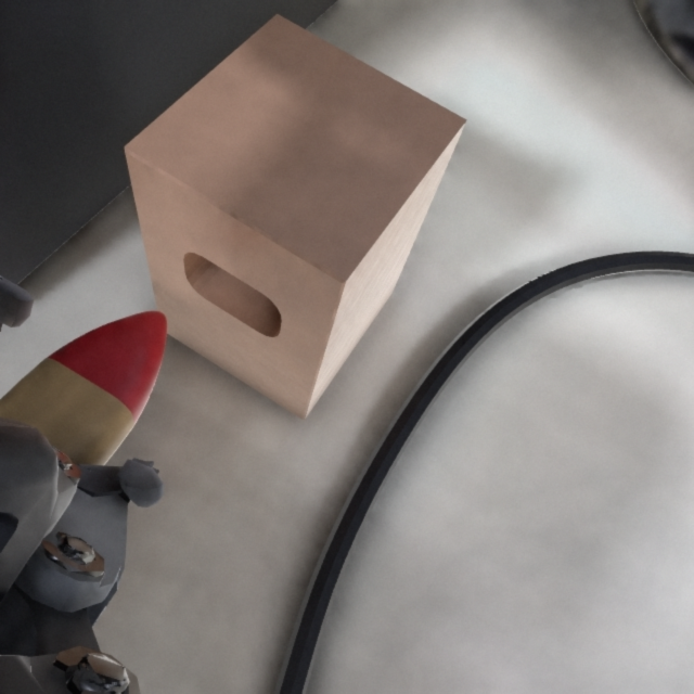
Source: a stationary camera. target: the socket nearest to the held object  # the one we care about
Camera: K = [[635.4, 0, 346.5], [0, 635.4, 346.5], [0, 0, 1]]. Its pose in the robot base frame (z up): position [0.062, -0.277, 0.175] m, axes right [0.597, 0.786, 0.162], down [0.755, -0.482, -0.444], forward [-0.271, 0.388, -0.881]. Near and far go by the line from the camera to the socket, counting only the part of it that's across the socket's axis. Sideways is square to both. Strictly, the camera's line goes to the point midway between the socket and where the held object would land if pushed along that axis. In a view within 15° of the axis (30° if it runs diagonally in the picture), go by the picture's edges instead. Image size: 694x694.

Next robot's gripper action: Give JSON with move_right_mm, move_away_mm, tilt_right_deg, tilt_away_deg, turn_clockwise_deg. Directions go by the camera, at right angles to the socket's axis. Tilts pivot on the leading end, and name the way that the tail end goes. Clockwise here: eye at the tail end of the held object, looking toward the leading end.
{"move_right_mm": 9.7, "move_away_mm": 0.4, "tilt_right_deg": 0, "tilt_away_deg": 5, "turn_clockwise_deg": 0}
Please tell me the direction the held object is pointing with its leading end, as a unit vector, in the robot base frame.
[-0.40, 0.91, -0.08]
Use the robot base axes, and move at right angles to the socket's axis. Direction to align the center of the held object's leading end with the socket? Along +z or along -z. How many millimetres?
-z, 3.8 mm
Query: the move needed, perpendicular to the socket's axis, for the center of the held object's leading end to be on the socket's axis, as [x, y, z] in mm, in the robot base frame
[8.3, 3.3, -3.8]
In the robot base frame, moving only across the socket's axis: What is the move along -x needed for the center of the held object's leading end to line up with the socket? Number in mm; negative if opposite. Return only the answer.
-8.3
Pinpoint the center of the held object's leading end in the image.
x=161, y=315
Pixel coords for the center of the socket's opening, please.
x=232, y=296
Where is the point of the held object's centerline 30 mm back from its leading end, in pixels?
x=73, y=410
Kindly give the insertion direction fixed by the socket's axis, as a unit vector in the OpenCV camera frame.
[0.51, -0.73, 0.46]
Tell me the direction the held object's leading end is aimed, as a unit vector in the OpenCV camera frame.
[0.47, -0.70, 0.54]
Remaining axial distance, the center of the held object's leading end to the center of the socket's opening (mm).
16.1 mm
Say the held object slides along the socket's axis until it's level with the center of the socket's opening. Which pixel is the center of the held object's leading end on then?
x=202, y=270
